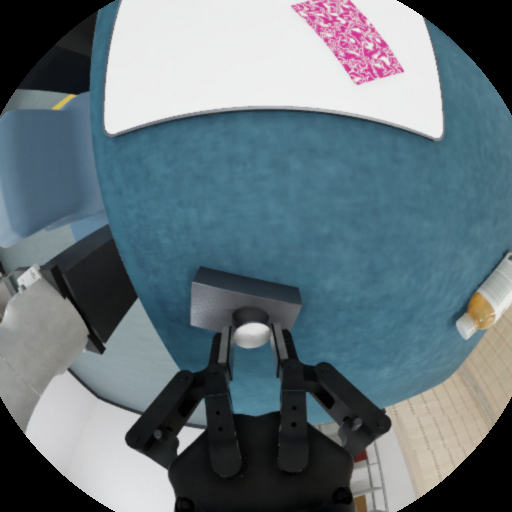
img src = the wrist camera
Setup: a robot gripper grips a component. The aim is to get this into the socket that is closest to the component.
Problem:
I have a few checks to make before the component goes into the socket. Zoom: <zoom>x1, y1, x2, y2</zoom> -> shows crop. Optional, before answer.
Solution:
<zoom>210, 280, 310, 380</zoom>
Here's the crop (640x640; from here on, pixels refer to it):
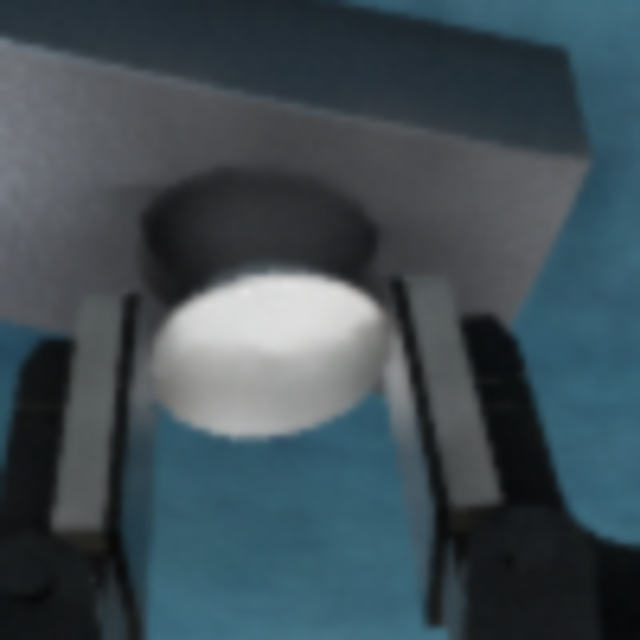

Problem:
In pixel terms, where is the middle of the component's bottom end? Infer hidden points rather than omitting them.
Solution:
(262, 316)

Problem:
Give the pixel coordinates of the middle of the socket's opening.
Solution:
(257, 258)

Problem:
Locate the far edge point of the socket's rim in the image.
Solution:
(251, 339)

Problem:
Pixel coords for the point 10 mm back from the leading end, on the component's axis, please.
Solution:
(274, 379)

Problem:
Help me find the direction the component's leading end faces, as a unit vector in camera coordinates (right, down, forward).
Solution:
[-0.15, -0.45, 0.88]

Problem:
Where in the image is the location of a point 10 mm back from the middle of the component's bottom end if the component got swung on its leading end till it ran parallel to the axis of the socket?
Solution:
(257, 379)

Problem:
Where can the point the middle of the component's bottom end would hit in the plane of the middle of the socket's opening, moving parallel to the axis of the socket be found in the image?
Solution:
(268, 229)

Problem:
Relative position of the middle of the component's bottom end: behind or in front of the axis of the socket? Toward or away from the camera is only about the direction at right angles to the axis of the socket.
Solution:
In front

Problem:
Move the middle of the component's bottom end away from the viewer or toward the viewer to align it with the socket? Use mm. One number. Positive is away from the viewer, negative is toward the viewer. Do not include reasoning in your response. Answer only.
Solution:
5.5

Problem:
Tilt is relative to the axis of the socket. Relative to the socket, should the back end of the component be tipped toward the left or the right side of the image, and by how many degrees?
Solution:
Toward the left side, 11 degrees

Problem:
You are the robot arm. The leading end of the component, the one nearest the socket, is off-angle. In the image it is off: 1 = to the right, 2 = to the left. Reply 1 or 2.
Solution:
2

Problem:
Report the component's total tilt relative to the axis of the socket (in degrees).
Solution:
11 degrees
